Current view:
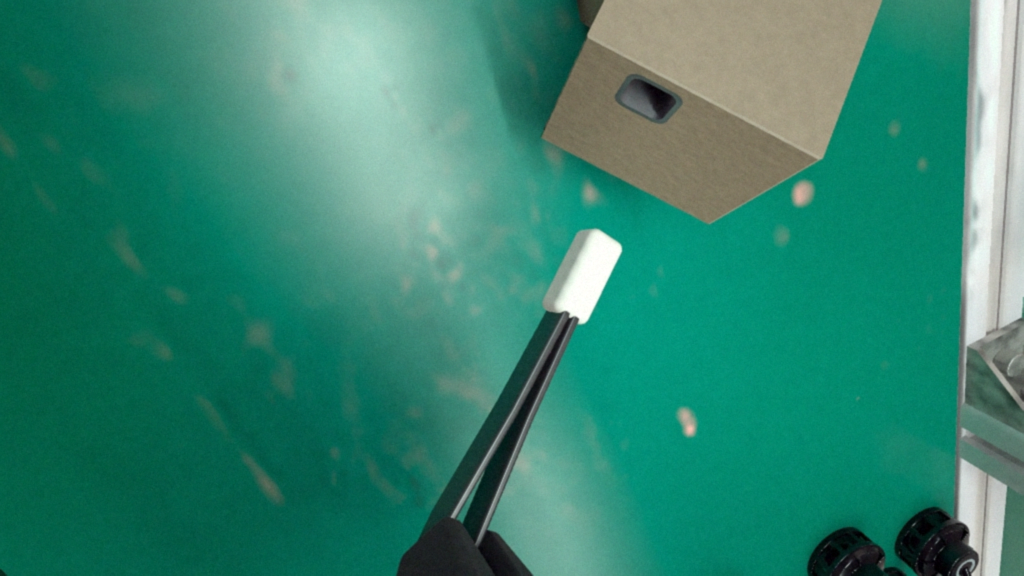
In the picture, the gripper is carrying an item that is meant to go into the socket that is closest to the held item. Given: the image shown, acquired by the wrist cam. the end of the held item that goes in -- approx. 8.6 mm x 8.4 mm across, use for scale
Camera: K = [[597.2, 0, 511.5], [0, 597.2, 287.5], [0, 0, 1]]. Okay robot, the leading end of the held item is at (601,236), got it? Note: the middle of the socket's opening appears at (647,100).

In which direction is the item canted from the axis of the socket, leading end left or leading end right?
right
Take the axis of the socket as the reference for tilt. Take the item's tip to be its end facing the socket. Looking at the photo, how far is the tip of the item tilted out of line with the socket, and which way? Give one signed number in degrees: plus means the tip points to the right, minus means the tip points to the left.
2°
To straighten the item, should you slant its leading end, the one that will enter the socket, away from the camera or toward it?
away
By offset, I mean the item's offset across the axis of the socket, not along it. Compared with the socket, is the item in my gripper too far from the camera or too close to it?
It's too far from the camera.
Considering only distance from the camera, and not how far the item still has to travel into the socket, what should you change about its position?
Move it closer to the camera
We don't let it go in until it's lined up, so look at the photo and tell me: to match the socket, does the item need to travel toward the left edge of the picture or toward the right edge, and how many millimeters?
Toward the left edge, 3.2 mm
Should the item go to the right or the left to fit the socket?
It should go to the left.
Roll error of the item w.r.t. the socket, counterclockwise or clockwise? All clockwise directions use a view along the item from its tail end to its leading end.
clockwise
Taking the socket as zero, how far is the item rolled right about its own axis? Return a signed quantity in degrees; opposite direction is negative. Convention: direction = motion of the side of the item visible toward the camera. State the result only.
17
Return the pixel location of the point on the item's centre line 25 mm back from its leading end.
(548,343)
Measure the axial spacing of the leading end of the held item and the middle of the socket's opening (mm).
30.7
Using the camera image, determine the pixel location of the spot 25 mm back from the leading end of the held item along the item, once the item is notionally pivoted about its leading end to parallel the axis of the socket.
(552,344)
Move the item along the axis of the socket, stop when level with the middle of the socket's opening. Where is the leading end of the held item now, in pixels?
(656,116)
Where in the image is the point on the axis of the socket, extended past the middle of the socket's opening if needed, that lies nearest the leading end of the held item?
(590,223)
